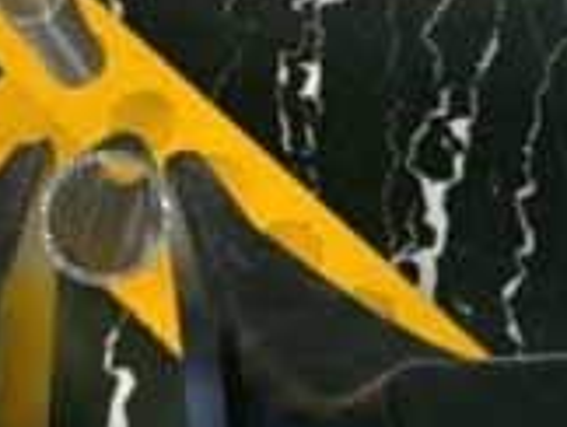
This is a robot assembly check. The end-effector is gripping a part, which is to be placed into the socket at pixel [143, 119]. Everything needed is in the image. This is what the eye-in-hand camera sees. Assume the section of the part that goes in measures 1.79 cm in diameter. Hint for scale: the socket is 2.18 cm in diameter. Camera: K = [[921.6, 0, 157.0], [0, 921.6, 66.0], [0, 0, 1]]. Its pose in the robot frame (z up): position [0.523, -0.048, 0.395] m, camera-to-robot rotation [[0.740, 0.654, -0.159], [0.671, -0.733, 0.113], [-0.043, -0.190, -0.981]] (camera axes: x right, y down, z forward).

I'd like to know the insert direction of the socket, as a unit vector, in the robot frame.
[0.00, 0.00, -1.00]
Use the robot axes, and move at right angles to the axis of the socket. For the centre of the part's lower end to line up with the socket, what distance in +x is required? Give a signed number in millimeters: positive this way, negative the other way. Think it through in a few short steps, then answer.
Move right ≈ 6.0 mm, along [0.74, 0.67, 0.00]
Move down in the image ≈ -13.0 mm, along [0.67, -0.74, 0.00]
x: 6.0 × 0.74 + -13.0 × 0.67 = -4.3 mm
Answer: -4.3
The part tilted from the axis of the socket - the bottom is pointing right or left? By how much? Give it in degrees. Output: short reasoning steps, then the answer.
Bottom at (124, 157)
50 mm back along its center line: (121, 166)
If it were straight, that would be at (110, 140)
The difference has a component of 11.4 px right
At about 3.63 px/mm, that's 11.4 / 3.63 = 3.1 mm
Its top leans asin(3.1 / 50) = 4° that way, so its bottom points left
Answer: Left, 4°
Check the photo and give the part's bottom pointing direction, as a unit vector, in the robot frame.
[-0.14, 0.06, -0.99]
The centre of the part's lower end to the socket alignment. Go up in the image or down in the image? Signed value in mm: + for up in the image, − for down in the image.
13.0
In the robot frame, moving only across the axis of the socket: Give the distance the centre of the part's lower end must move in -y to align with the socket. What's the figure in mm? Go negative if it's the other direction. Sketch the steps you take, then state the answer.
Move right ≈ 6.0 mm, along [0.74, 0.67, 0.00]
Move down in the image ≈ -13.0 mm, along [0.67, -0.74, 0.00]
y: 6.0 × 0.67 + -13.0 × -0.74 = 13.6 mm
Answer: -13.6
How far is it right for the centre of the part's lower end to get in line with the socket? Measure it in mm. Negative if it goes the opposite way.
6.0
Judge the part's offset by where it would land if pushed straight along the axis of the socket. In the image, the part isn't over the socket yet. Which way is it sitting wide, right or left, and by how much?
Left, 6.0 mm
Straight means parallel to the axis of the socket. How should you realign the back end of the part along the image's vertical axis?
Tilt it up
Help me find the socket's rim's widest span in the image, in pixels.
67 px
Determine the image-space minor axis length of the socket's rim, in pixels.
65 px
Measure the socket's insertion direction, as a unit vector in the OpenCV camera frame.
[0.04, 0.19, 0.98]
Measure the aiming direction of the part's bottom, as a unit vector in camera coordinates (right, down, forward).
[-0.02, 0.05, 1.00]
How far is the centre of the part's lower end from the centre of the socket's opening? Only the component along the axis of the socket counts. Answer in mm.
Can't tell exactly from nearly end-on: about 0 to 27 mm. A look from the side would settle it.
